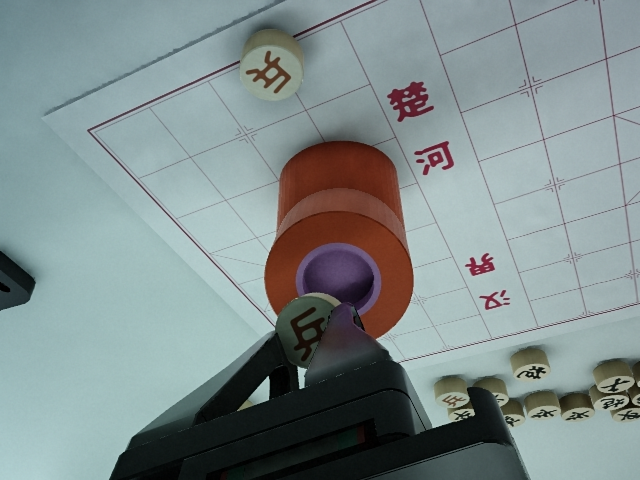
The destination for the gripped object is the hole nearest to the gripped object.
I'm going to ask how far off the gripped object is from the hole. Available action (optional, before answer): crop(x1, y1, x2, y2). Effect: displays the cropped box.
crop(260, 210, 460, 410)
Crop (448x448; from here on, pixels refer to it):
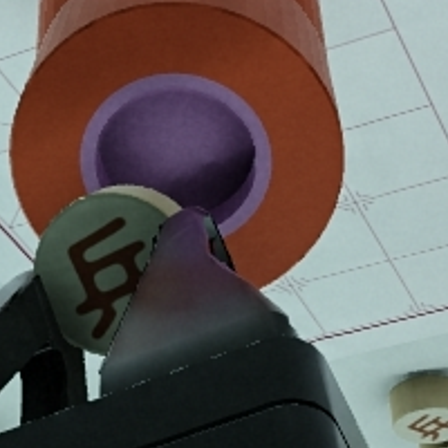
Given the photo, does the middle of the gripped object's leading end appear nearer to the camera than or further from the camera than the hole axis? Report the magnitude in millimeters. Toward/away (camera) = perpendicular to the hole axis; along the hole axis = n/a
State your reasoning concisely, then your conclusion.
Leading end at (129, 262), hole at (175, 163)
Gap along the axis ≈ 21.0 mm
Pushed straight in, it lands at (137, 203)
Its miss has a component of 44.6 px further from the camera
Scale that way ≈ 5.28 px/mm
Offset = 44.6 / 5.28 = 8.4 mm
Answer: further, 8.4 mm
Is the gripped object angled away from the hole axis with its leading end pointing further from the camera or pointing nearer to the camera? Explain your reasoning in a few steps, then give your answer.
Leading end at (129, 262)
10 mm back along its center line: (115, 272)
If it were straight, that would be at (124, 295)
The difference has a component of 18.7 px nearer to the camera
At about 5.84 px/mm, that's 18.7 / 5.84 = 3.2 mm
Its tail end leans asin(3.2 / 10) = 19° that way, so its leading end points further from the camera
Answer: further
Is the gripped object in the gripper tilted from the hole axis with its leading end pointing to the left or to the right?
right
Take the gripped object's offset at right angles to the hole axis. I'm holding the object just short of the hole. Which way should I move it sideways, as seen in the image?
Right.
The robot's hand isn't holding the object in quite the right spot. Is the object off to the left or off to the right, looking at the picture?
It's off to the left.
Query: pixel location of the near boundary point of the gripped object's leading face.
(142, 185)
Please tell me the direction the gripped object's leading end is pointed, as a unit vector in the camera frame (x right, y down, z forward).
[0.20, 0.00, 0.98]
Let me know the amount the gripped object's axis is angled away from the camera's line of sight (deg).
15°
